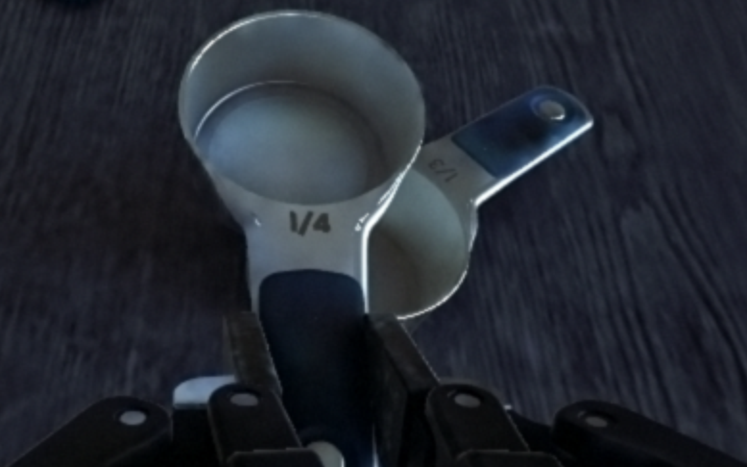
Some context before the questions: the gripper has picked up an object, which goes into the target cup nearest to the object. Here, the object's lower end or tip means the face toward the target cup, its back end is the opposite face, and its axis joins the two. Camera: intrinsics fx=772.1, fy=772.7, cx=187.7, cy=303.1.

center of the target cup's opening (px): (358, 224)
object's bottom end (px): (287, 161)
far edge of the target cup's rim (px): (380, 153)
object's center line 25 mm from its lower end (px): (302, 102)
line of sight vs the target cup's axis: 43°
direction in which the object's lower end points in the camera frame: [-0.02, 0.41, 0.91]
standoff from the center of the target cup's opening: 18 mm
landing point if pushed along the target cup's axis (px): (275, 205)

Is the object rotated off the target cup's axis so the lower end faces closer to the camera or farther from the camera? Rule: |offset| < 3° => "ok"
farther

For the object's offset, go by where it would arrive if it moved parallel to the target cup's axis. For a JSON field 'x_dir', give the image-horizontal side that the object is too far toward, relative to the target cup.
left

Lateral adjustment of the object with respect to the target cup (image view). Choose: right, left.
Right
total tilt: 10°
